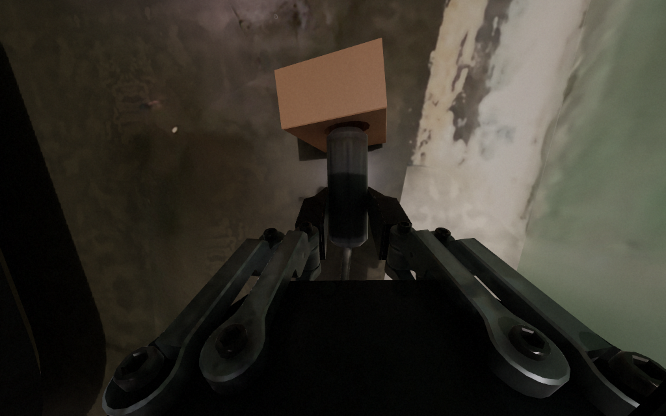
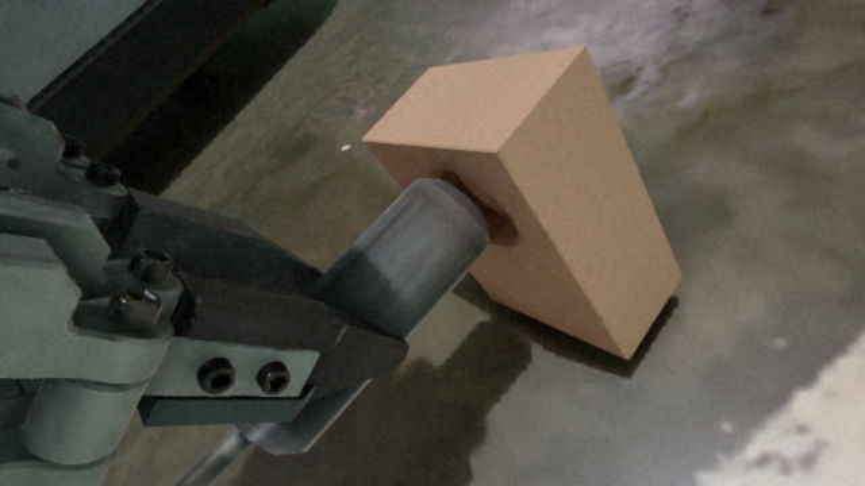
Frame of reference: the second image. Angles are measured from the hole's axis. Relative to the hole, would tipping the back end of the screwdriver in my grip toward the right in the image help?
Yes
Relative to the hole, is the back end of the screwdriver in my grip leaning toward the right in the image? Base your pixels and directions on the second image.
No
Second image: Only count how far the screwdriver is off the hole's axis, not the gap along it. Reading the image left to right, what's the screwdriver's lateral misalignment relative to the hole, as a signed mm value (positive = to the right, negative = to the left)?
-3.3 mm
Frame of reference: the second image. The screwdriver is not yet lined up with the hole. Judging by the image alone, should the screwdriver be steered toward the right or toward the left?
Toward the right
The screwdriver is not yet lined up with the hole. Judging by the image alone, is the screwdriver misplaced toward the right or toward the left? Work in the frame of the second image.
Toward the left
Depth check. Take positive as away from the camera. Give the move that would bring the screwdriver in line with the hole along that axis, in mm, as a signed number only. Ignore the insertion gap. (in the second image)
+3.6
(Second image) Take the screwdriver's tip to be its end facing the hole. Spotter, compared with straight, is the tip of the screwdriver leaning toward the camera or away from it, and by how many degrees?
Toward the camera, 5°
